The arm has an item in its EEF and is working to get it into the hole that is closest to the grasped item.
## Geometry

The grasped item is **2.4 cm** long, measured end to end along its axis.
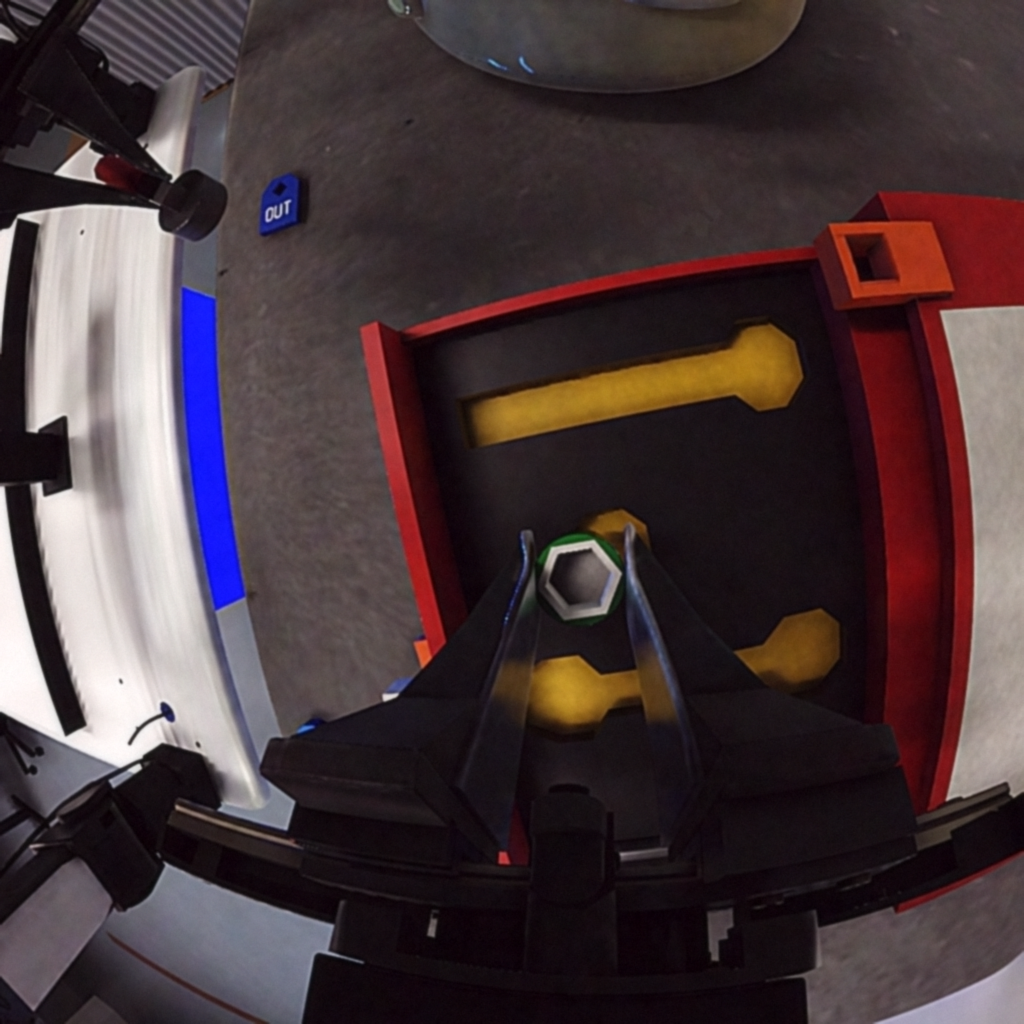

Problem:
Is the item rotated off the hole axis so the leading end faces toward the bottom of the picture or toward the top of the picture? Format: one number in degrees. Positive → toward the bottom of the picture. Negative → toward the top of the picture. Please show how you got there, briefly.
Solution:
Leading end at (581, 568)
20 mm back along its center line: (579, 578)
If it were straight, that would be at (577, 587)
The difference has a component of 9.0 px toward the top of the picture
At about 4.02 px/mm, that's 9.0 / 4.02 = 2.2 mm
Its rear end leans asin(2.2 / 20) = 6° that way, so its leading end points toward the bottom of the picture
Answer: 6

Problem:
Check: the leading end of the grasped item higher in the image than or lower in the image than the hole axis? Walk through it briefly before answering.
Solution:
Leading end at (581, 568), hole at (609, 549)
Gap along the axis ≈ 11.3 mm
Pushed straight in, it lands at (583, 560)
Its miss has a component of 11.4 px toward the bottom of the picture
Scale that way ≈ 3.27 px/mm
Offset = 11.4 / 3.27 = 3.5 mm
Answer: Lower
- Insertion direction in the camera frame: [0.19, -0.12, 0.97]
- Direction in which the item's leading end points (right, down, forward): [0.16, -0.01, 0.99]
